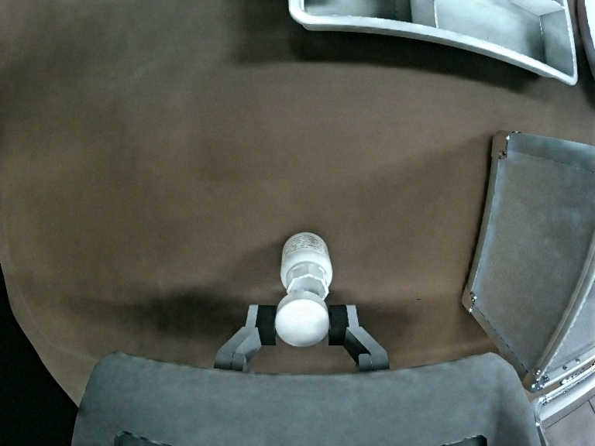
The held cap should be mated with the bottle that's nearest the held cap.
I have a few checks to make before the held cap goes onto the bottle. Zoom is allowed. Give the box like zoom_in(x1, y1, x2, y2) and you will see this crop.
zoom_in(230, 260, 350, 380)
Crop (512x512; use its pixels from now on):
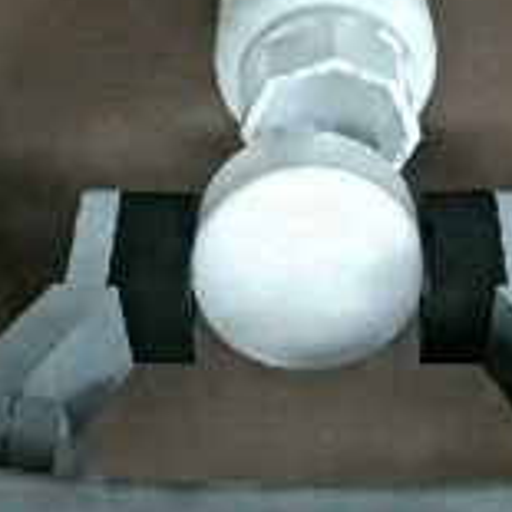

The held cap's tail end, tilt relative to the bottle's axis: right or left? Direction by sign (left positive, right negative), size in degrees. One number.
0

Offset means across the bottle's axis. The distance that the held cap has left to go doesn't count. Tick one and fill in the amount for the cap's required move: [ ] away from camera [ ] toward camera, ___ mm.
Toward camera, 11 mm

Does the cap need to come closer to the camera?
Yes.

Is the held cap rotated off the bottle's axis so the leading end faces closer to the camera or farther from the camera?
farther

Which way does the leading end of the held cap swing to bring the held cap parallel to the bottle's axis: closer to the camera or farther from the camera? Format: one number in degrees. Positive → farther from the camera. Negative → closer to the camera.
-14

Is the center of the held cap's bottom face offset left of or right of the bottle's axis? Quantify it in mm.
left, 4 mm
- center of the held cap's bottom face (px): [307, 229]
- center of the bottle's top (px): [330, 135]
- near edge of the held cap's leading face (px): [302, 129]
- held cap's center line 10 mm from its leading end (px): [308, 262]
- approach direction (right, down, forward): [0.00, -0.34, 0.94]
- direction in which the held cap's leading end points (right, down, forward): [0.01, -0.11, 0.99]
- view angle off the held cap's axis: 26 deg
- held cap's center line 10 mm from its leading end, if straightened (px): [309, 276]
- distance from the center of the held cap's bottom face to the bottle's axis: 12 mm
